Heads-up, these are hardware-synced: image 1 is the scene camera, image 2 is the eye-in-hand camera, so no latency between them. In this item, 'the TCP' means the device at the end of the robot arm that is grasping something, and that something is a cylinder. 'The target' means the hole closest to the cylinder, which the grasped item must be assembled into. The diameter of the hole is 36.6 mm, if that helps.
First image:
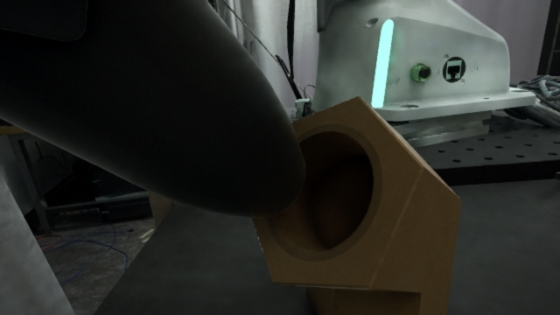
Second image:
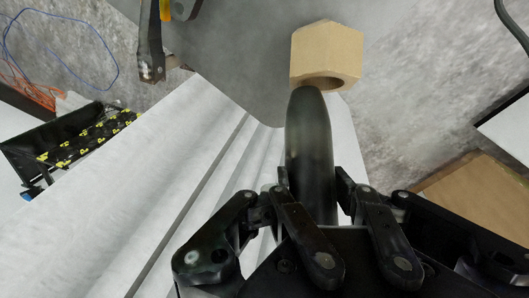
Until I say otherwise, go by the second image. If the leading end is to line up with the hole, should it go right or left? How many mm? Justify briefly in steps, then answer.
Leading end at x=305, y=91, hole at x=321, y=84
Gap along the axis ≈ 5.2 mm
Pushed straight in, it lands at x=305, y=85
Its miss has a component of 15.6 px left
Scale that way ≈ 1.19 px/mm
Offset = 15.6 / 1.19 = 13.1 mm
So: right, 13.1 mm
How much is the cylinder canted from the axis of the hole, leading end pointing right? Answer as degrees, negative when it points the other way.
-6
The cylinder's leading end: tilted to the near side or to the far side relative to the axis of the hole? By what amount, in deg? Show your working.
If it were straight, the cylinder would be seen about 74° from end-on
It's seen about 62° from end-on
Its tail end leans 74 - 62 = 12° to the near side, so its leading end points to the far side
So: far side, 12 deg
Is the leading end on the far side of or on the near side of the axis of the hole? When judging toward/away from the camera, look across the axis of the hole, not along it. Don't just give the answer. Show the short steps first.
The second image: leading end at x=305, y=91, hole at x=321, y=84
The first image: leading end at x=272, y=182, hole at x=315, y=188
Let g be the gap along the axis, d the offset away from the second image's camera, and s the offset to the right in the second image
s ≈ -13.0 mm
In the second image it looks 5.7 mm out along the axis: 0.95 g + 0.31 d + 0.01 s = 5.7
In the first image it looks 3.7 mm across the axis (down is positive): 1.0 d - 0.07 s = 3.7
Solving: g = 5.2 mm, d = 2.8 mm
So: far side
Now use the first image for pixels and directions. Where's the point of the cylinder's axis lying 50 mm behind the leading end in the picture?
x=141, y=74
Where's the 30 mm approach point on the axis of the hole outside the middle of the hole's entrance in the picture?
x=239, y=154
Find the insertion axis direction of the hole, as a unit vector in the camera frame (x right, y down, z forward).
[0.66, 0.33, 0.67]
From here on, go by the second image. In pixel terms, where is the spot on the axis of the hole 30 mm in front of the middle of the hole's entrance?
x=319, y=119
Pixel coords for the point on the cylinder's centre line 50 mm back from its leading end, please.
x=308, y=147
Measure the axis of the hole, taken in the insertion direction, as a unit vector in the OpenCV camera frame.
[0.06, -1.00, 0.00]
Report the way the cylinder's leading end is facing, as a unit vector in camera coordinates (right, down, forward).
[0.00, -0.98, 0.21]
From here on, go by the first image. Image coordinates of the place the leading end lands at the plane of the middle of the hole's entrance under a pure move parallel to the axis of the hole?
x=283, y=186
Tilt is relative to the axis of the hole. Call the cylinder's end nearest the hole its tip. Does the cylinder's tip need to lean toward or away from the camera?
It needs to lean toward the camera.
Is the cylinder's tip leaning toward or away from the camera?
It's leaning away from the camera.
